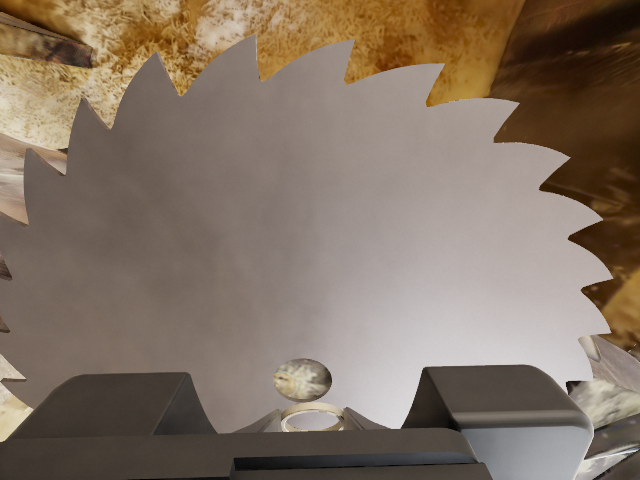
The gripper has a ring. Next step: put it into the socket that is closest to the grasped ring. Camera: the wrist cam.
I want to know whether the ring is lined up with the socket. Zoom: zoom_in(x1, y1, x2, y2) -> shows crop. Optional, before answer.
zoom_in(240, 330, 380, 470)
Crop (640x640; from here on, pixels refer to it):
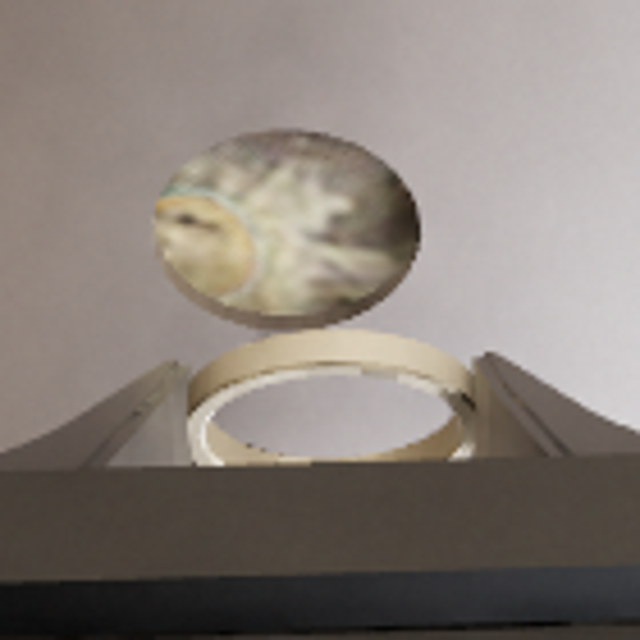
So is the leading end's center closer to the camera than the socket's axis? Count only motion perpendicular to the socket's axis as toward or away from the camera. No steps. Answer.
no
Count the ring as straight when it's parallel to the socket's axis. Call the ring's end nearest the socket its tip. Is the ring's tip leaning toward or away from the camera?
It's leaning toward the camera.
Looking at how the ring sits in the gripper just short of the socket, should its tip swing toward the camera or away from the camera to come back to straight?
Its tip should swing 14° away from the camera.
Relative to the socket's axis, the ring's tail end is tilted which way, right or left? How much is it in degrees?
right, 1°
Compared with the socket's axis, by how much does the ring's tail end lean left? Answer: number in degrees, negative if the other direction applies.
-1
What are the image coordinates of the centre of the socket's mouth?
[286, 234]
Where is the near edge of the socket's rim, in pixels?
[288, 128]
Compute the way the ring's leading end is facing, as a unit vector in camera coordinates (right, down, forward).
[-0.03, -0.60, 0.80]
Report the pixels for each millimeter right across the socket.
8.8
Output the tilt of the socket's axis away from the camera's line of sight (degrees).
47°
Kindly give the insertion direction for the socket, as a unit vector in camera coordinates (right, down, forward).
[-0.02, -0.39, 0.92]
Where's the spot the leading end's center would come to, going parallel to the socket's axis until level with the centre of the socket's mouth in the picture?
[332, 250]
